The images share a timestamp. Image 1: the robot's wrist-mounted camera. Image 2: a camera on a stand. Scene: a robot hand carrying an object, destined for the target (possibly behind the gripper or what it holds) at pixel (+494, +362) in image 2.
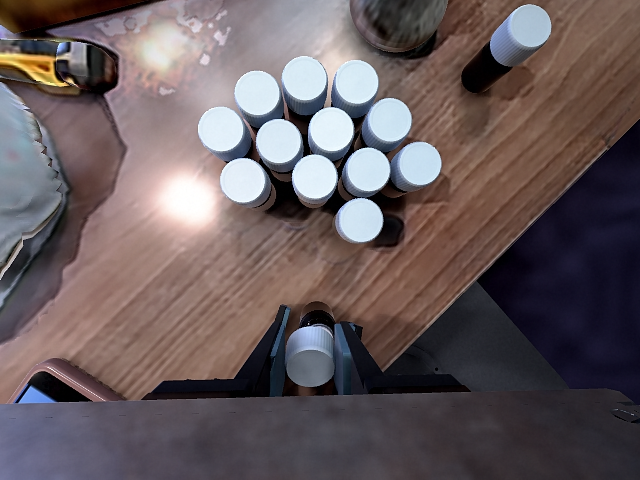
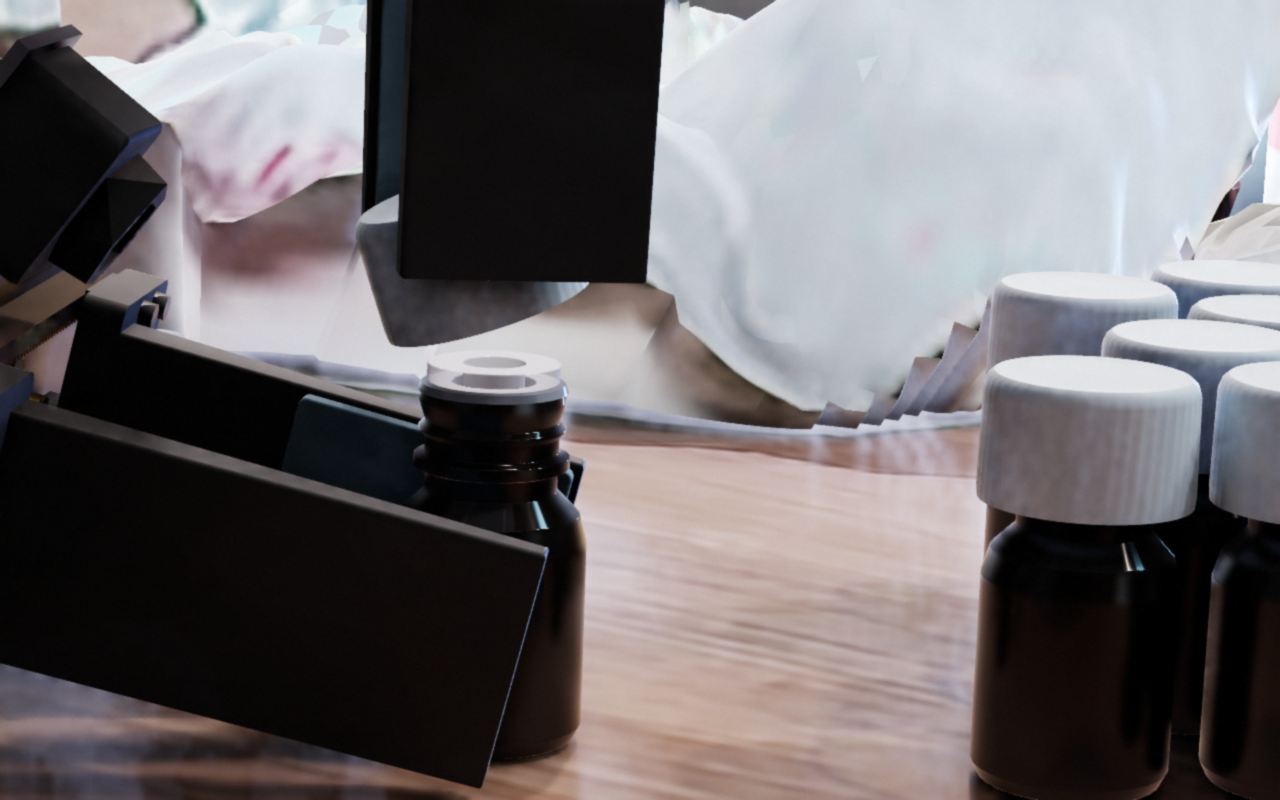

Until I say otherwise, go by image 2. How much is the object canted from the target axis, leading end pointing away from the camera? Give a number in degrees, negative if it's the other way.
2

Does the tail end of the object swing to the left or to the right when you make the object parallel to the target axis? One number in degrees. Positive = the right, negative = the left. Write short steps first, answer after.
Leading end at (489,308)
10 mm back along its center line: (466,235)
If it were straight, that would be at (491,231)
The difference has a component of 25.5 px to the left
At about 7.88 px/mm, that's 25.5 / 7.88 = 3.2 mm
Its tail end leans asin(3.2 / 10) = 19° that way, so its leading end points to the right
So: 19

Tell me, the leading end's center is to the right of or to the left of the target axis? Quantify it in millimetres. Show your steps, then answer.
Leading end at (489,308), target at (494,362)
Gap along the axis ≈ 6.0 mm
Pushed straight on, it lands at (488,355)
Its miss has a component of 6.2 px to the left
Scale that way ≈ 7.86 px/mm
Offset = 6.2 / 7.86 = 0.8 mm
So: 0.8 mm left

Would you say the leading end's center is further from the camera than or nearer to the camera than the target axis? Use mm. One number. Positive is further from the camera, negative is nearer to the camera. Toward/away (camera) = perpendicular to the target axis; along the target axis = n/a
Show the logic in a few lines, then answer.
Image 2: leading end at (489,308), target at (494,362)
Image 1: leading end at (310,346), target at (319,341)
Let g be the gap along the axis, d the offset away from image 2's camera, and s the offset to the right in image 2
s ≈ -0.8 mm
In image 2 it looks 6.8 mm out along the axis: 0.98 g + 0.18 d = 6.8
In image 1 it looks -5.0 mm across the axis (right is positive): -0.97 d + 0.25 s = -5.0
Solving: g = 6.0 mm, d = 4.9 mm
So: 4.9

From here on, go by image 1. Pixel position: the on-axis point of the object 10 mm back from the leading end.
(310,359)

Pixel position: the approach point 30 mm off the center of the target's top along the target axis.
(321,367)

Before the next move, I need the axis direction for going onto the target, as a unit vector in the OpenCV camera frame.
[-0.04, -0.01, 1.00]

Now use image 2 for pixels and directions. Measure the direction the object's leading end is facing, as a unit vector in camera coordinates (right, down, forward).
[0.29, 0.93, 0.24]

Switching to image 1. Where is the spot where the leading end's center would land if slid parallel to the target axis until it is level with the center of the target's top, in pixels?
(310,342)
